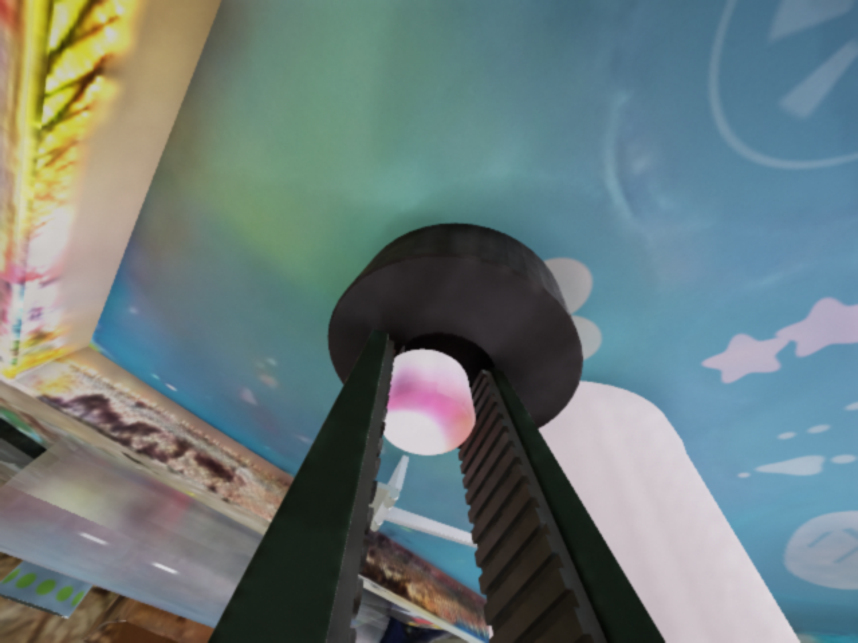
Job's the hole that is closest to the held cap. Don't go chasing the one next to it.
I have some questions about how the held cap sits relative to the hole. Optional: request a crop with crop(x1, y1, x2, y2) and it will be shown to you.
crop(280, 230, 510, 460)
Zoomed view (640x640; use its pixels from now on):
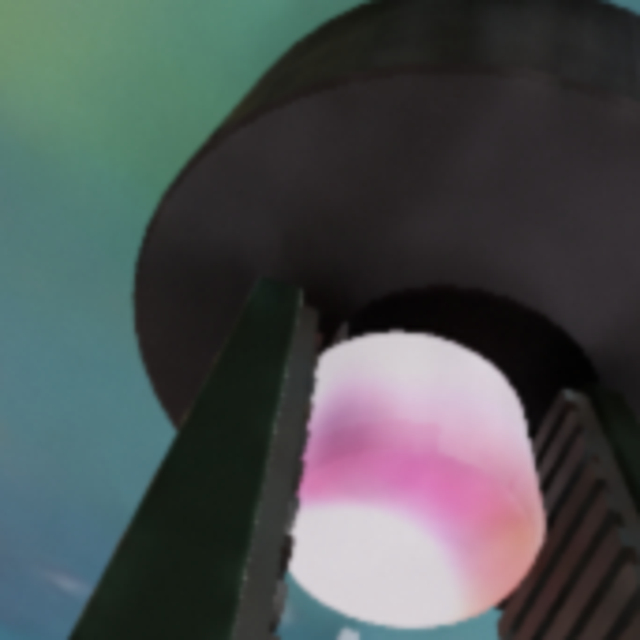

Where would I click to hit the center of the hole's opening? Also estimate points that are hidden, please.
x=462, y=397

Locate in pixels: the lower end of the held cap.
x=405, y=432

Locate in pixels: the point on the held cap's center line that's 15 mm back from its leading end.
x=404, y=538

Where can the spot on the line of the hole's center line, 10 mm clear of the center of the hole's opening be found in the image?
x=450, y=463

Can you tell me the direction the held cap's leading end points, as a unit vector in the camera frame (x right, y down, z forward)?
[0.00, -0.48, 0.88]

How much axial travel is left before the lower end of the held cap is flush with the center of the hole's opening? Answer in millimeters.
6.5 mm

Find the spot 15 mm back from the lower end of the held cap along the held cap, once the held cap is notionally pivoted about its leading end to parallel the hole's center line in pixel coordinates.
x=376, y=547

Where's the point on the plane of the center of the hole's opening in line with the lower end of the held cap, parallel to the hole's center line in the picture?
x=415, y=391

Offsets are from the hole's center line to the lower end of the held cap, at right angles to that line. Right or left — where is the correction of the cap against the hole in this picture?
Right

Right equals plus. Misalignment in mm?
-5.5 mm

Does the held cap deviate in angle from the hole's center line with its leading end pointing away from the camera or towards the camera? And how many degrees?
away, 8°

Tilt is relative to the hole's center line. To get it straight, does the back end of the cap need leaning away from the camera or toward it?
Away from the camera

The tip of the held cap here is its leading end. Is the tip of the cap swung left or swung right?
It's swung left.
